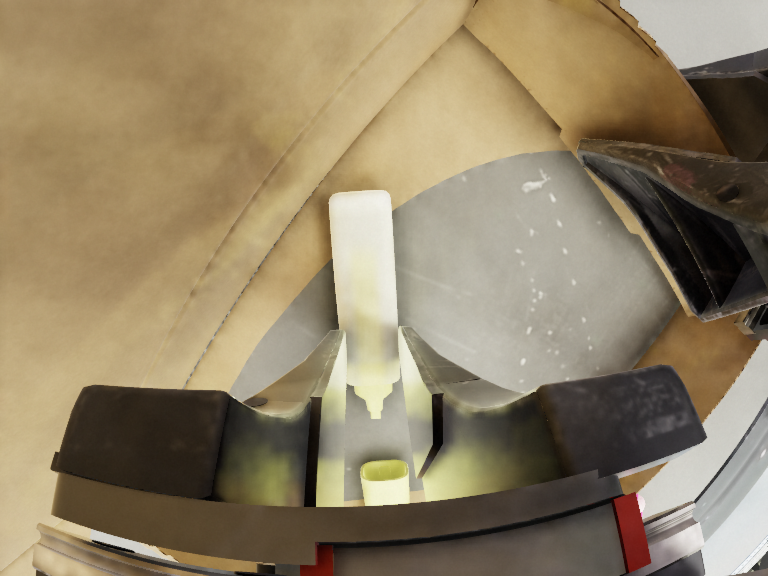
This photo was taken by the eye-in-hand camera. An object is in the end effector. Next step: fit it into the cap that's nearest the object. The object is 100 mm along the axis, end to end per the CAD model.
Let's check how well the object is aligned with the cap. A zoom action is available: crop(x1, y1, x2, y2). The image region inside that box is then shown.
crop(290, 340, 470, 520)
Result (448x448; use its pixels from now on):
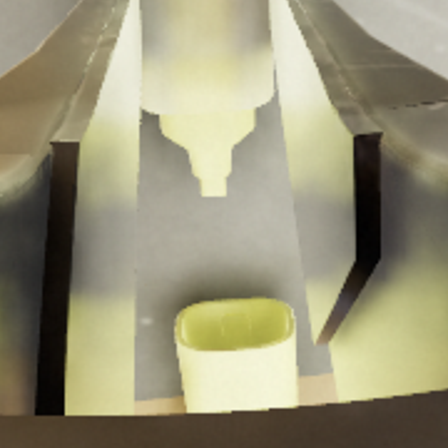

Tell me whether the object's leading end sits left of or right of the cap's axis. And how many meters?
Left, 0.0017 m

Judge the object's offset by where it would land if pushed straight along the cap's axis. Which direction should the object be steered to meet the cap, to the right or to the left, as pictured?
It should be steered to the right.

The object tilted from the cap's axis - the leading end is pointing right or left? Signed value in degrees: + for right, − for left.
-0.5

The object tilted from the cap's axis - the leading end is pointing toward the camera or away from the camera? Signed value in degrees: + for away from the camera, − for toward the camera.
+2.9

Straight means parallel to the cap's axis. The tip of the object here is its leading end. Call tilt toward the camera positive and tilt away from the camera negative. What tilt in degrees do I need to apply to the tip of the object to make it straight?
+2.9°

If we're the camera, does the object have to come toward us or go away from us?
toward us

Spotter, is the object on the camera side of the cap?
No
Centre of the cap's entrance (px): (234, 324)
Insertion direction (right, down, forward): [0.07, 0.96, 0.26]
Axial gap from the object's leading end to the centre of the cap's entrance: 0.0308 m
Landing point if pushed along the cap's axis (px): (225, 315)
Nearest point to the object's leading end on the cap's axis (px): (223, 202)
